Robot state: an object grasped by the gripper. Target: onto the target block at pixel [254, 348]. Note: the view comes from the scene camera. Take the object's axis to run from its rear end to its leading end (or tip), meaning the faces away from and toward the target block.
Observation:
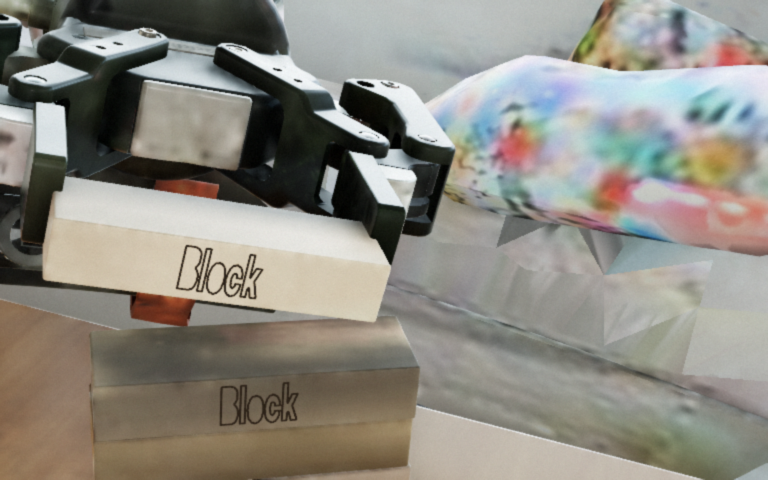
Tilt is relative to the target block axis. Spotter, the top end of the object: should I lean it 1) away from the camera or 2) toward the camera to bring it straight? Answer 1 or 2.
2
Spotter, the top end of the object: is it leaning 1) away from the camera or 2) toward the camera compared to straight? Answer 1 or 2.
1
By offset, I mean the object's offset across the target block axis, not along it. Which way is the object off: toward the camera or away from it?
Away from the camera, 1.7 mm.
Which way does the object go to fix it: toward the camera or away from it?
Toward the camera, 1.7 mm.
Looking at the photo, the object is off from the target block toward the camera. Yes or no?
No
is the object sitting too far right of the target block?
no
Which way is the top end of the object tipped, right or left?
It's tipped right.
